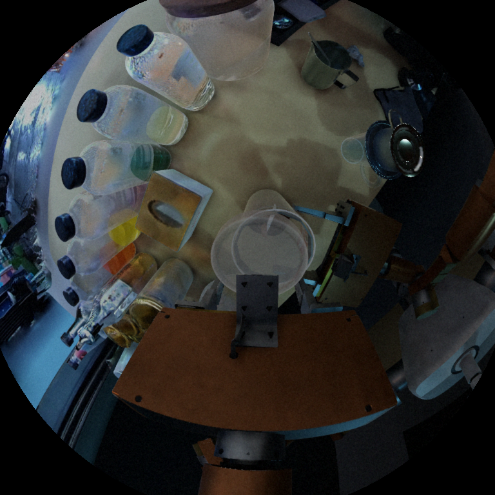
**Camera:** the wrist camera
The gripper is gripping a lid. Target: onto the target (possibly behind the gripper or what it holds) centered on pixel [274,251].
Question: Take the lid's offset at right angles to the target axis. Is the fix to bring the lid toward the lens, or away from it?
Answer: Away from the lens, 3 mm.
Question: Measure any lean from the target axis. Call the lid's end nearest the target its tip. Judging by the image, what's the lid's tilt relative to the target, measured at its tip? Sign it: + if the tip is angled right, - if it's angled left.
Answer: 2°
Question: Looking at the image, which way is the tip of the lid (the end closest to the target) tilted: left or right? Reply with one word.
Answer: right
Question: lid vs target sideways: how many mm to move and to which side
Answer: 16 mm, right
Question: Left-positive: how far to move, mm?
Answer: -16 mm
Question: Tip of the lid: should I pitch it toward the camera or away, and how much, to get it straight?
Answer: Away, 4°
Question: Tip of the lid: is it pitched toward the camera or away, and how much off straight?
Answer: Toward, 4°
